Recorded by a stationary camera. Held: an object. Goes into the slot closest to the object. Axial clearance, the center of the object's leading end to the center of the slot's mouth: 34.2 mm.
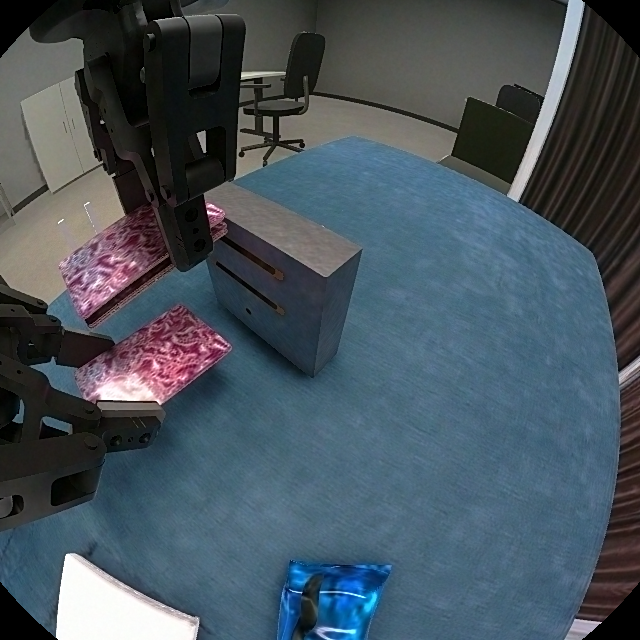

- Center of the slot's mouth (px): [243, 283]
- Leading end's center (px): [204, 323]
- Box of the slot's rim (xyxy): [216, 261, 277, 309]
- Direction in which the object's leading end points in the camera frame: [0.60, -0.49, 0.63]
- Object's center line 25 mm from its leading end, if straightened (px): [173, 349]
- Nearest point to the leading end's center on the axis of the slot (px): [200, 314]
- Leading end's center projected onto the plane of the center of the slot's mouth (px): [244, 292]

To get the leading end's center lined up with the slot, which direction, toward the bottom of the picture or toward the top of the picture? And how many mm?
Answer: Up, 5 mm

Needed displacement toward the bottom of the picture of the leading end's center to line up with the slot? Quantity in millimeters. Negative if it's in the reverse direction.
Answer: -5

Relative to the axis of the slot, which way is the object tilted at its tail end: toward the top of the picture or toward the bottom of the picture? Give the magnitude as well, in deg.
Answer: Up, 5°

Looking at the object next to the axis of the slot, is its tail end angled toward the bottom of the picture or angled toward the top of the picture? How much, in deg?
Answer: Up, 5°

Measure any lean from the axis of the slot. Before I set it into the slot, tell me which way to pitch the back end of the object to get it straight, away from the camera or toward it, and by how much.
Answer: Away from the camera by 8°

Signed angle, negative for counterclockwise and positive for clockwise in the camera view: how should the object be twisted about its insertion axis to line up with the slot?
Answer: 5°

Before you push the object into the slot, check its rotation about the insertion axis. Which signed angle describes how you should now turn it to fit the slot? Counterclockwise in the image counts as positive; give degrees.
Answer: -5°

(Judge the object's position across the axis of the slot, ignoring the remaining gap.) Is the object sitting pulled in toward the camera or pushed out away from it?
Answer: Pushed out away from the camera, 8 mm.
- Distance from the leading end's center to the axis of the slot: 10 mm
